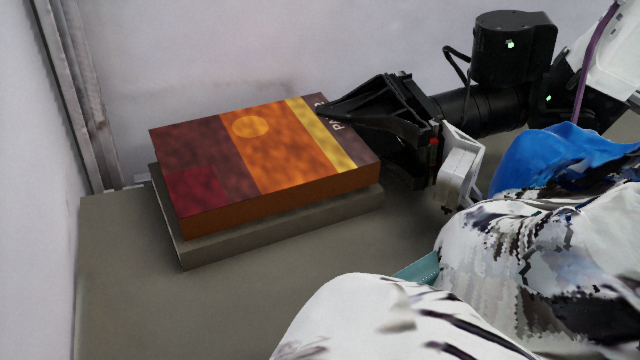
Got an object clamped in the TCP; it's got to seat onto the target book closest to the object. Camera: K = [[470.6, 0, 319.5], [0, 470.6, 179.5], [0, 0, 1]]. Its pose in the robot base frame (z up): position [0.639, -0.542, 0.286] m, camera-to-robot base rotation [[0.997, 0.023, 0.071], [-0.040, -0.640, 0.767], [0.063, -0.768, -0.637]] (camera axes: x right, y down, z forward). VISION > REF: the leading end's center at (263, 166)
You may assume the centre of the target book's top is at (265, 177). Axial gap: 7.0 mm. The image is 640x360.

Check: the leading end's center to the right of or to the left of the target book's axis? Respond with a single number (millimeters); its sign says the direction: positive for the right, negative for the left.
-1.4

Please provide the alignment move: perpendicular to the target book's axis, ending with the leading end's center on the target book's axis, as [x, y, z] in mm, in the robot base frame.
[1.8, -7.4, 0.0]

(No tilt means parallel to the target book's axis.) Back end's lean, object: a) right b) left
b

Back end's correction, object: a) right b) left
a

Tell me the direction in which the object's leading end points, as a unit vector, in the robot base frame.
[0.03, 0.03, -1.00]

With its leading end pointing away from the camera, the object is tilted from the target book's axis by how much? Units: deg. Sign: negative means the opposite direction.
+2

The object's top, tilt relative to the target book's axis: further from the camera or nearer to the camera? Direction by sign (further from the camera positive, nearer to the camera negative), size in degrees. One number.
-2

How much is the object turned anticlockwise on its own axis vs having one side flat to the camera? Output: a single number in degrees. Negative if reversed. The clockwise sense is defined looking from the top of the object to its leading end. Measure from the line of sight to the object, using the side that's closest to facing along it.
+18

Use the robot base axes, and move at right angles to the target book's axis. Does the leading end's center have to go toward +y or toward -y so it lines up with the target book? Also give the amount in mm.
-y, 7.4 mm

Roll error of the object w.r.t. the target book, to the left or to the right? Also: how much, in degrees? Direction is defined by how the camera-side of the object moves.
Left, 1 degree

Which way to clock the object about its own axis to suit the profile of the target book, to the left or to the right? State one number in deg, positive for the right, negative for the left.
+1

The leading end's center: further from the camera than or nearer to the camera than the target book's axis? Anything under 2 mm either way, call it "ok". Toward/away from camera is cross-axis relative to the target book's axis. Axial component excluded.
Further
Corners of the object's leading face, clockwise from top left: (154, 151), (320, 112), (378, 182), (184, 242)
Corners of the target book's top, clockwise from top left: (146, 163), (325, 123), (386, 190), (179, 254)
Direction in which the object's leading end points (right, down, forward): [-0.04, 0.75, 0.66]
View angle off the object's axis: 50 degrees
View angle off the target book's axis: 51 degrees
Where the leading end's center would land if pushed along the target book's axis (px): (263, 172)
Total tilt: 3 degrees
